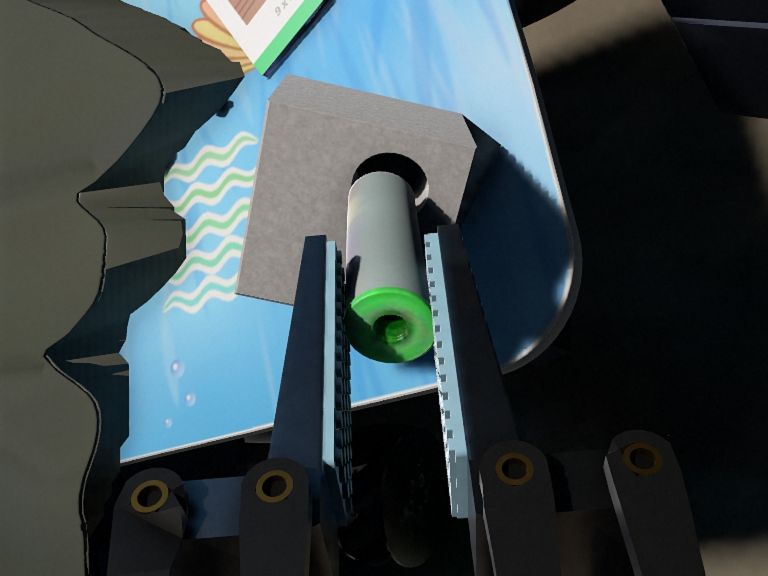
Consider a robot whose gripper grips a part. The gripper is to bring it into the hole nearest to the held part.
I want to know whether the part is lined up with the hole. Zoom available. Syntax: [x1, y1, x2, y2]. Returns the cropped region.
[290, 100, 550, 360]
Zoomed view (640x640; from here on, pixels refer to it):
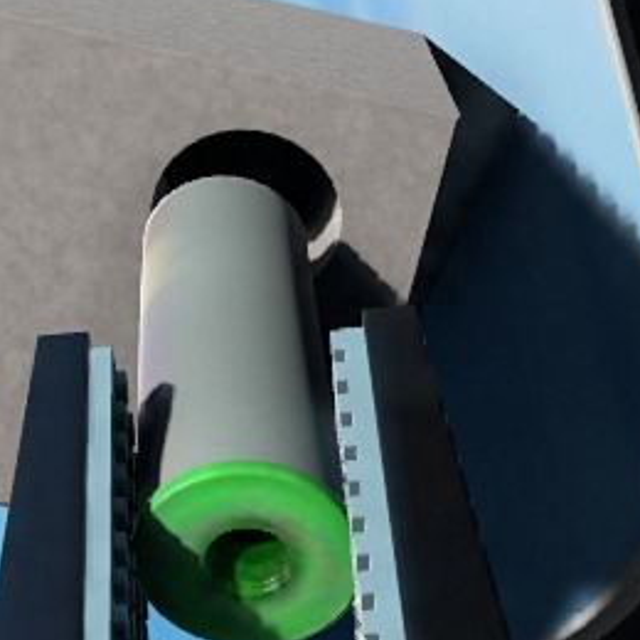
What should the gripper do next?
Tilt the part's tail end 8° to the near side, pivoting on its leading end. Move the part 3 mm right and 2 mm to the near side. Then guide it straight in.
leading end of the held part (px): [225, 240]
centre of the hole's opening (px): [246, 217]
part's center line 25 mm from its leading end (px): [229, 339]
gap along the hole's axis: 4 mm
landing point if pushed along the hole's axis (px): [225, 231]
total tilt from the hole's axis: 8°
